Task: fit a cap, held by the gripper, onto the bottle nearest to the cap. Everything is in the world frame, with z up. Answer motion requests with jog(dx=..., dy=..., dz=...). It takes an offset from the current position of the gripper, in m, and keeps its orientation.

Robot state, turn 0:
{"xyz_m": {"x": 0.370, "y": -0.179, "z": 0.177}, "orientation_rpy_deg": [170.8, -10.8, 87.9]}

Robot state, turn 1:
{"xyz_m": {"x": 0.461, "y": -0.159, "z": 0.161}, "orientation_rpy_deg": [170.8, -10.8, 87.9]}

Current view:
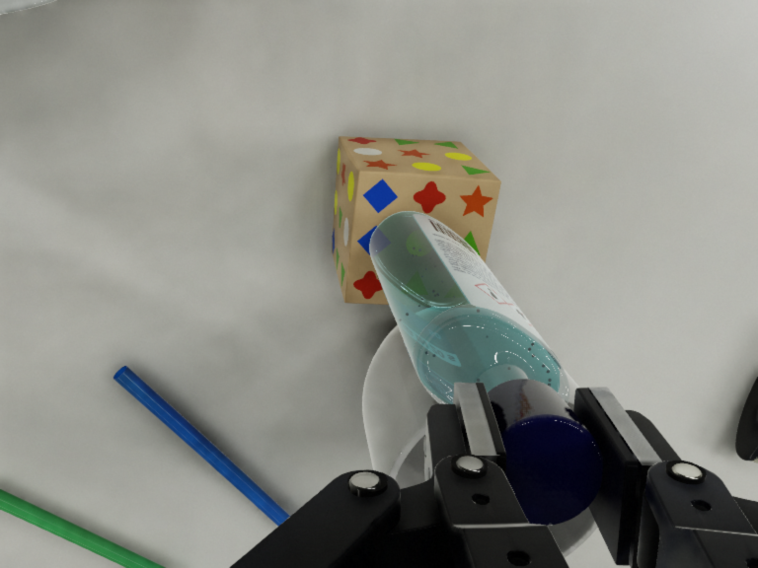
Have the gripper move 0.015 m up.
jog(dx=0.000, dy=0.000, dz=0.015)

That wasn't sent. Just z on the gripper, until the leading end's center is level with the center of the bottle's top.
jog(dx=0.000, dy=0.000, dz=-0.016)

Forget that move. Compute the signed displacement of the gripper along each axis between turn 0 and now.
{"x": 0.091, "y": 0.020, "z": -0.016}
